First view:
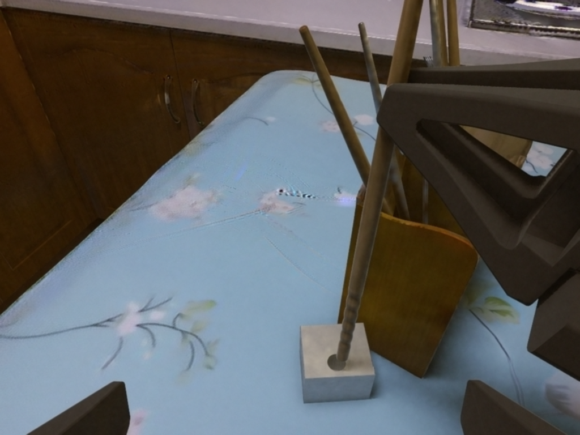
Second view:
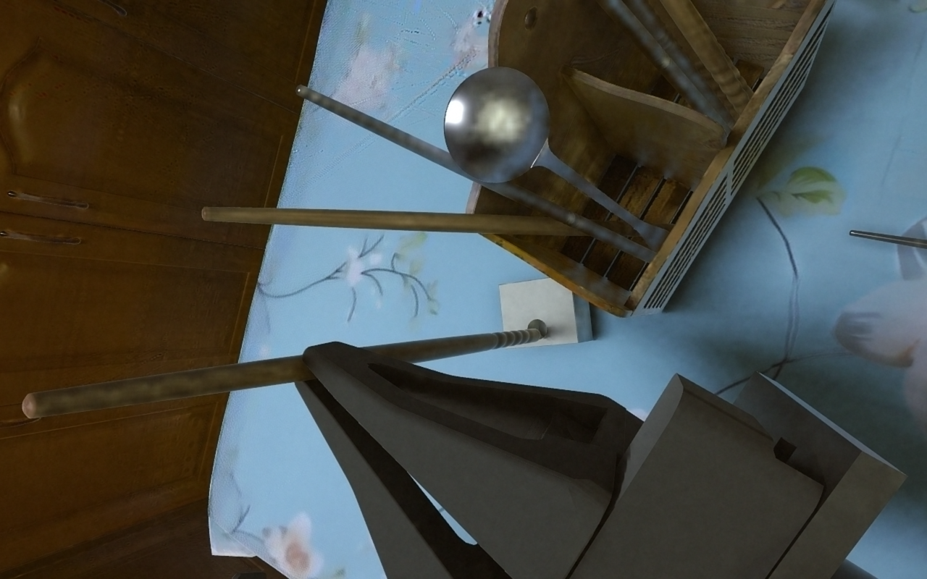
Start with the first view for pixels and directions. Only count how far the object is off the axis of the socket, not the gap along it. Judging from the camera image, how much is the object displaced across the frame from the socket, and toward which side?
3 mm toward the right
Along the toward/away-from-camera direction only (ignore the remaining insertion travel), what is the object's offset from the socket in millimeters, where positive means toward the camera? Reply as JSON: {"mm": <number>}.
{"mm": 2}
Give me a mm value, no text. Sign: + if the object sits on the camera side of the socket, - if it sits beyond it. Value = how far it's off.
2
